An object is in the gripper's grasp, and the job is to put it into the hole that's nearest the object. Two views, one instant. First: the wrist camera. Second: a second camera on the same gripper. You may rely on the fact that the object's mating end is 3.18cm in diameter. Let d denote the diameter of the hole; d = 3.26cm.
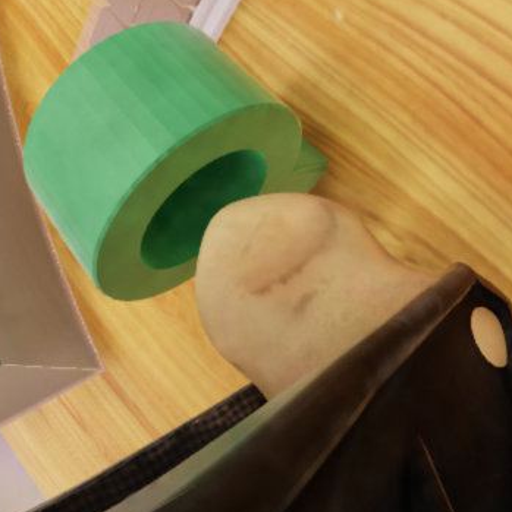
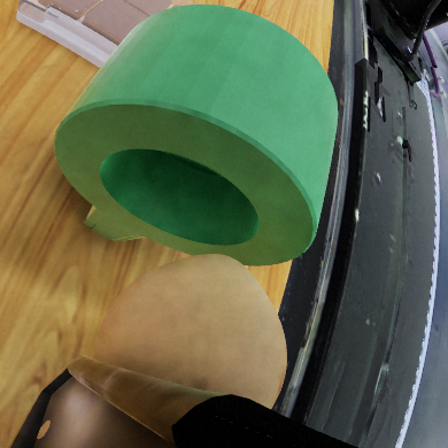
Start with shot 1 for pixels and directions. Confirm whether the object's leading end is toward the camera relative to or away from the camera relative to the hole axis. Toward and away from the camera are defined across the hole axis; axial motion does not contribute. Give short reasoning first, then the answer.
Shot 1: leading end at [219, 215], hole at [206, 212]
Shot 2: leading end at [228, 258], hole at [176, 204]
Let g be the gap along the axis, d the offset away from shot 1's camera, and s the offset to the right in shot 1
s ≈ 1.5 mm
In shot 1 it looks 1.9 mm out along the axis: 0.91 g + 0.41 d = 1.9
In shot 2 it looks 12.2 mm across the axis (right is positive): -0.9 d + 0.44 s = 12.2
Solving: g = 7.9 mm, d = -12.8 mm
Answer: Toward
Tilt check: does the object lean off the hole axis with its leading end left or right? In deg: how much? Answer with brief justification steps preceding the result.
Leading end at [219, 215]
20 mm back along its center line: [299, 296]
If it were straight, that would be at [297, 298]
The difference has a component of 2.4 px right
At about 6.12 px/mm, that's 2.4 / 6.12 = 0.4 mm
Its rear end leans asin(0.4 / 20) = 1° that way, so its leading end points left
Answer: Left, 1°
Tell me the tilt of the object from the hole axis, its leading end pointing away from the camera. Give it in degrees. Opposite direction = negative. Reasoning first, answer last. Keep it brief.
Leading end at [219, 215]
20 mm back along its center line: [299, 296]
If it were straight, that would be at [297, 298]
The difference has a component of 0.2 px away from the camera
At about 1.09 px/mm, that's 0.2 / 1.09 = 0.2 mm
Its rear end leans asin(0.2 / 20) = 1° that way, so its leading end points toward the camera
Answer: -1
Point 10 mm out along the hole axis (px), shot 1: [238, 246]
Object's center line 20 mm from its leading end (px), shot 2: [188, 365]
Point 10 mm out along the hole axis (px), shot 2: [157, 248]
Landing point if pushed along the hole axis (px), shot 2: [241, 221]
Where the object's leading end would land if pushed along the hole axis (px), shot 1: [192, 185]
